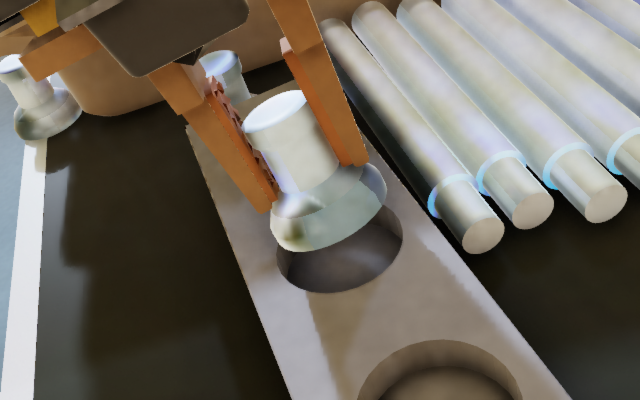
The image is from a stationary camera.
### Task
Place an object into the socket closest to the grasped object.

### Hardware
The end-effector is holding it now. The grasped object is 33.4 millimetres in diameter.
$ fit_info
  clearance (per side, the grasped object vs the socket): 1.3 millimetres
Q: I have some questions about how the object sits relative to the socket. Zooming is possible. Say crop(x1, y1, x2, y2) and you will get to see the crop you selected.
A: crop(200, 70, 470, 340)
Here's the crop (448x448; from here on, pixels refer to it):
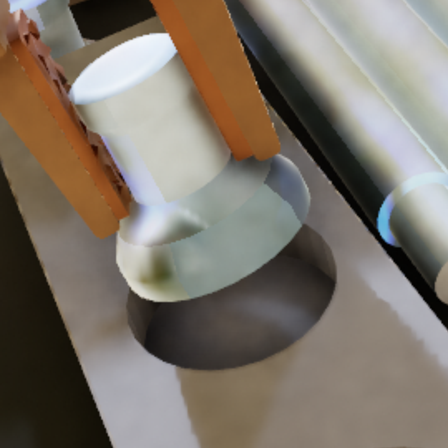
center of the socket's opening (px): (229, 286)
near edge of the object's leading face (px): (230, 285)
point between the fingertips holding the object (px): (183, 172)
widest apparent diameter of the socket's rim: 216 px
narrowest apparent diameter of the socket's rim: 150 px
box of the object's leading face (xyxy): [127, 173, 310, 301]
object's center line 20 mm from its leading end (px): (162, 136)
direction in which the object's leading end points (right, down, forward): [0.44, 0.78, 0.45]
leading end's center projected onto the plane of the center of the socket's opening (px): (228, 266)
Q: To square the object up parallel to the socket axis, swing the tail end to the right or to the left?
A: right
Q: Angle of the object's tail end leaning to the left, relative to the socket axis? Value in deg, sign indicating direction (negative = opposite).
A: 10
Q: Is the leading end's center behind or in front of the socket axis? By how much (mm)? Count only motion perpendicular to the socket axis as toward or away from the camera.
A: 5 mm behind
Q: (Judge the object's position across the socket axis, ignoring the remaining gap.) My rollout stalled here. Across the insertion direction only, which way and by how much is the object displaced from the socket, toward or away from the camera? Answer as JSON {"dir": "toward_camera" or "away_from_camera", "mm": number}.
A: {"dir": "away_from_camera", "mm": 5}
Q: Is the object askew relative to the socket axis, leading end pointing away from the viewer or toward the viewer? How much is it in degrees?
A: 13° toward
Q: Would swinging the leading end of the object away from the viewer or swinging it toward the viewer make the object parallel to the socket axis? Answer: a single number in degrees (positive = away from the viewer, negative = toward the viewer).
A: 13
